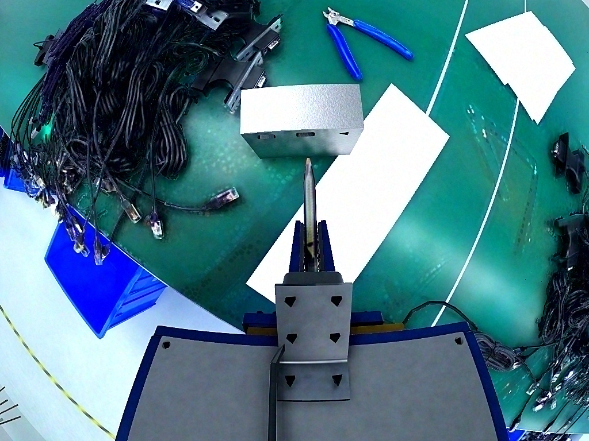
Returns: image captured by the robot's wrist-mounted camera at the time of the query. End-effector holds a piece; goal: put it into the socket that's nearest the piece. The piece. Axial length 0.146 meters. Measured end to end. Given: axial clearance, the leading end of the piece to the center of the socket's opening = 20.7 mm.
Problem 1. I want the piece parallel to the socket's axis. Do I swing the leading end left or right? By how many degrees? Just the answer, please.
0°
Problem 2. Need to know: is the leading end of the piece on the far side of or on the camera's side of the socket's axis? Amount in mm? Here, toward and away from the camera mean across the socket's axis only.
Can't tell exactly from this view: somewhere between 3.0 mm to the camera's side and 8.0 mm to the far side. A closer look or another angle would help.
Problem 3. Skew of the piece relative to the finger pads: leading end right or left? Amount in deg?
0°
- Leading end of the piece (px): (308, 158)
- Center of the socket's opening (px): (305, 134)
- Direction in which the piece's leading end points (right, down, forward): [-0.03, -1.00, 0.02]
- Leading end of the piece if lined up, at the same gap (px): (306, 158)
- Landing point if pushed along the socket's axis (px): (307, 134)
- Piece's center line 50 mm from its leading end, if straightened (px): (310, 220)
